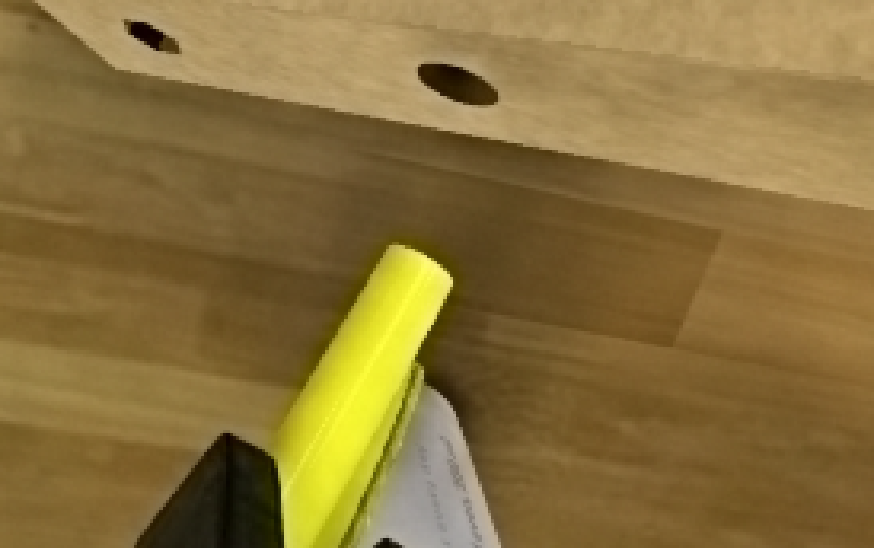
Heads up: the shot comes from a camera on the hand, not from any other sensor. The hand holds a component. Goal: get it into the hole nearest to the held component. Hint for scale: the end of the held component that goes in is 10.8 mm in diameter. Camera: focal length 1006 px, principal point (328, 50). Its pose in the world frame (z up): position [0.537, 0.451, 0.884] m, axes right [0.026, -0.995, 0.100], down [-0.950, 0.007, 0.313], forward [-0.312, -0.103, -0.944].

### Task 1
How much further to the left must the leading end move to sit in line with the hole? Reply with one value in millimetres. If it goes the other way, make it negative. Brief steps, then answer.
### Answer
Leading end at (420, 264), hole at (457, 85)
Gap along the axis ≈ 31.0 mm
Pushed straight in, it lands at (490, 81)
Its miss has a component of 29.4 px to the right
Scale that way ≈ 6.34 px/mm
Offset = 29.4 / 6.34 = 4.6 mm
Answer: 4.6

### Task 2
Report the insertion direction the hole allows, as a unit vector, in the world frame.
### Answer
[0.70, -0.42, -0.57]

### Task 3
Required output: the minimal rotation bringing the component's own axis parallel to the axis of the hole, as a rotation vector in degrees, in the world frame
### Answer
[4, -3, 7]

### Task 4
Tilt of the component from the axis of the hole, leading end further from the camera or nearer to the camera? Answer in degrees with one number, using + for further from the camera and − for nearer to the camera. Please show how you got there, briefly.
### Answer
If it were straight, the component would be seen about 78° from end-on
It's seen about 73° from end-on
Its tail end leans 78 - 73 = 5° nearer to the camera, so its leading end points further from the camera
Answer: 5

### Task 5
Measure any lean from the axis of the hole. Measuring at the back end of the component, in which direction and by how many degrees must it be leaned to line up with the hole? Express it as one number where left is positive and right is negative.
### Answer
-8°

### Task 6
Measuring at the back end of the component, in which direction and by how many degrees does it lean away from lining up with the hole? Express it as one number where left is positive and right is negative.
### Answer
+8°

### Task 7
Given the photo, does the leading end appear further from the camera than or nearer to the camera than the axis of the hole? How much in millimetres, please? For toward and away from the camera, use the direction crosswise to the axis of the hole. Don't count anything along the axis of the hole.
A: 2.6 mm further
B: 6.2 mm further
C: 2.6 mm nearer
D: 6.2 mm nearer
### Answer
D

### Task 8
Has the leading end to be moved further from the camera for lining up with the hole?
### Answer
yes

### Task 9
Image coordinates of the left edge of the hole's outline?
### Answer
(416, 69)

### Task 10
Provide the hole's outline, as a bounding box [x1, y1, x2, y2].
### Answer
[416, 62, 498, 106]

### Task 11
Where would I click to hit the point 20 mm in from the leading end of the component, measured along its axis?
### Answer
(352, 388)

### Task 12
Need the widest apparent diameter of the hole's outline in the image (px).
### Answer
87 px

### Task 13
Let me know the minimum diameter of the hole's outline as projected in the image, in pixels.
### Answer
33 px

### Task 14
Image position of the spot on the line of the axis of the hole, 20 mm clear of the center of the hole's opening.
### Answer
(413, 195)

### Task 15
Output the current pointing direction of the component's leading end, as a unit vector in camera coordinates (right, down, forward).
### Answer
[0.51, -0.76, 0.41]

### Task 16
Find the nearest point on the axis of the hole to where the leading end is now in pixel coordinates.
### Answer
(388, 261)

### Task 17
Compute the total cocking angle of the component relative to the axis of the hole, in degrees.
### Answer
9 degrees
